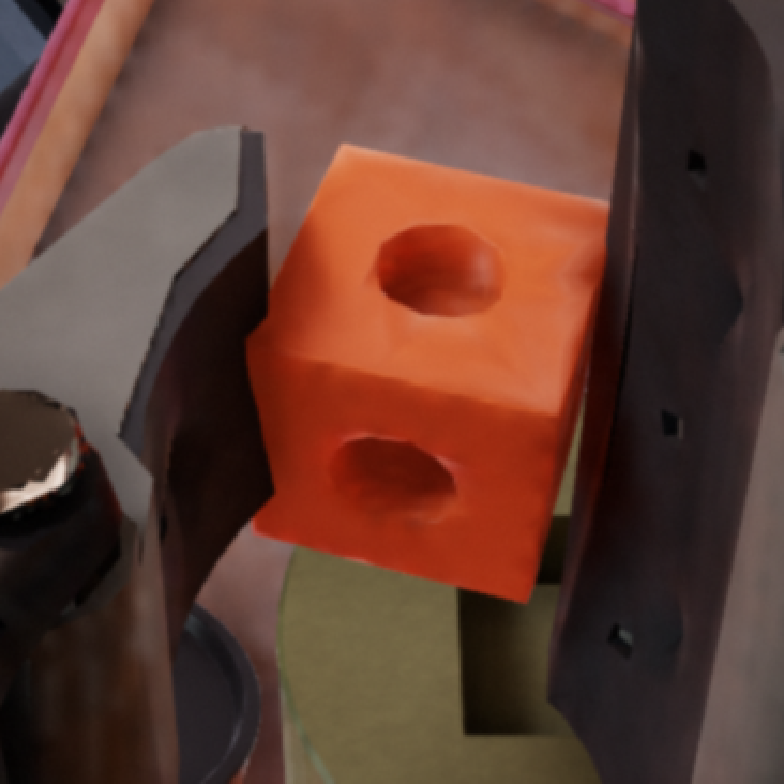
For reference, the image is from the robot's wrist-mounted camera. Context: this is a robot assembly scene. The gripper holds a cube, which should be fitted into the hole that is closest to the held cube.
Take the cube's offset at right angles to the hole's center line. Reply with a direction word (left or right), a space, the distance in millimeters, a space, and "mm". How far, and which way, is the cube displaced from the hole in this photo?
left 14 mm

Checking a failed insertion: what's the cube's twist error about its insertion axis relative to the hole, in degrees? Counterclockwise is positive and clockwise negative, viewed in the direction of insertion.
-16.4°

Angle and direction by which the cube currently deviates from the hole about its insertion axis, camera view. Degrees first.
16.4° clockwise

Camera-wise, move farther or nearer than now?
Farther

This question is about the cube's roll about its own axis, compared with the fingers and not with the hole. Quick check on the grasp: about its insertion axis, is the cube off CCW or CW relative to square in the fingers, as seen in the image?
CW

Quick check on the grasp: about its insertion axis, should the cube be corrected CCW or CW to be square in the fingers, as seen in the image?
CCW

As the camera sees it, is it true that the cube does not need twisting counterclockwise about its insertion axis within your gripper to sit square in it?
No
